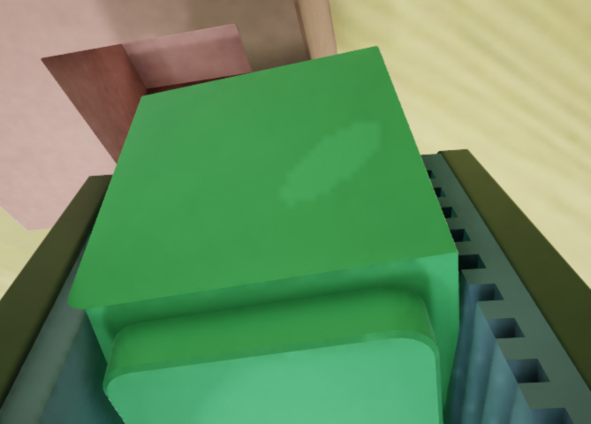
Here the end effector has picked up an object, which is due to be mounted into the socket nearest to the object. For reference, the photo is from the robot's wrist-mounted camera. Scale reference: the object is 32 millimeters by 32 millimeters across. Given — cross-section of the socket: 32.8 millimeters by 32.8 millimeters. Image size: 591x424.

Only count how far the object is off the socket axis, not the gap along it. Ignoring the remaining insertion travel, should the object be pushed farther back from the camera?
Yes.

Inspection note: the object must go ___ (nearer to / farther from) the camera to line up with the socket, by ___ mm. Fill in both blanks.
Farther from, 10.0 mm

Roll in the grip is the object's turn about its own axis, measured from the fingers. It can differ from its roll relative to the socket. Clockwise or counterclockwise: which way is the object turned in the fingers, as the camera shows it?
counterclockwise

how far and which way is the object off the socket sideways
18.3 mm right

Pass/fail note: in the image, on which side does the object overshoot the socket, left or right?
Right

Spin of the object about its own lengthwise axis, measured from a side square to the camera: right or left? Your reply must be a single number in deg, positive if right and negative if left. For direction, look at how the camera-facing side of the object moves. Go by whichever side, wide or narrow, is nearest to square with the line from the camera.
-10

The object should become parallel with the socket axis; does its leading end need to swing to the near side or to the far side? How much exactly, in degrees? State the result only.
Near side, 18°

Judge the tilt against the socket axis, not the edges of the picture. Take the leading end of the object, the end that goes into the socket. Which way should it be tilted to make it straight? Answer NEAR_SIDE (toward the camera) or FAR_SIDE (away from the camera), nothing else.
NEAR_SIDE
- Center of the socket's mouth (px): (171, 114)
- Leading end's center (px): (280, 169)
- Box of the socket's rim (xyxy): [39, 23, 282, 178]
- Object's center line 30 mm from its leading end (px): (285, 328)
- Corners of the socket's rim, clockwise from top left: (39, 58), (235, 23), (282, 160), (127, 178)
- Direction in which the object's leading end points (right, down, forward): [0.02, -0.62, 0.78]

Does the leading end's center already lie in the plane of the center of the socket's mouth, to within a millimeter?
No
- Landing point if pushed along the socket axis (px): (283, 86)
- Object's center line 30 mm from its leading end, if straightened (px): (272, 369)
